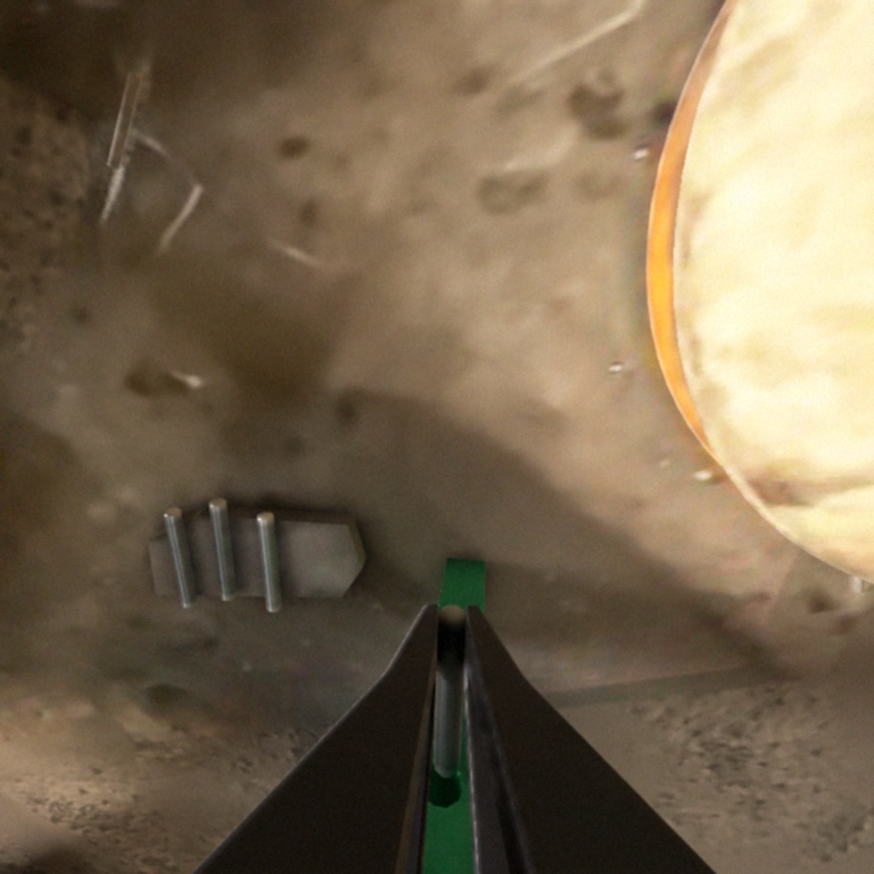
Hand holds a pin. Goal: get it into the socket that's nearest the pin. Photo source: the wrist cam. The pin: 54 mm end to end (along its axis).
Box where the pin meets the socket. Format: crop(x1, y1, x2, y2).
crop(350, 680, 520, 850)
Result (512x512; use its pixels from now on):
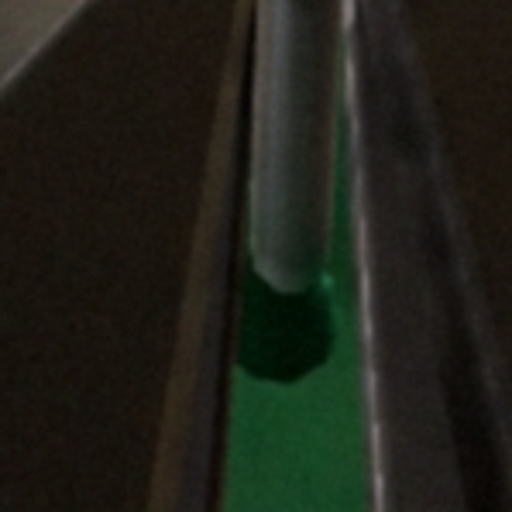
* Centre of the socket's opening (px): (278, 312)
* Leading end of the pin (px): (290, 259)
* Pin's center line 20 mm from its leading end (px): (295, 105)
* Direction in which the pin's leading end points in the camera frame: [-0.02, 0.94, 0.34]
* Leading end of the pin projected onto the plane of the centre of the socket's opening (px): (289, 277)
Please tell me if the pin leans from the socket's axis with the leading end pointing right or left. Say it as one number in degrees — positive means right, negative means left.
0
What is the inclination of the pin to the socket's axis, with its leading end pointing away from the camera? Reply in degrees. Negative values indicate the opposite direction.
1
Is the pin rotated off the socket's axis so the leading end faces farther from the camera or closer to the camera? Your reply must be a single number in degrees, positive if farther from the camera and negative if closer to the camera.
1
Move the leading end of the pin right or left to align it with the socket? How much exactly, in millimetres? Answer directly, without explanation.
0.9 mm left
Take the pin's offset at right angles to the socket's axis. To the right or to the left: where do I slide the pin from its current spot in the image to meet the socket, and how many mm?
To the left, 0.9 mm
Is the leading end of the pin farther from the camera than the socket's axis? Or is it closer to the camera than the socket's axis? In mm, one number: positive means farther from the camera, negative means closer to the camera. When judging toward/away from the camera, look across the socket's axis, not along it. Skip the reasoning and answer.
3.1
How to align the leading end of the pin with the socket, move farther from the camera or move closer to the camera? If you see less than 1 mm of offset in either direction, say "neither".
Closer
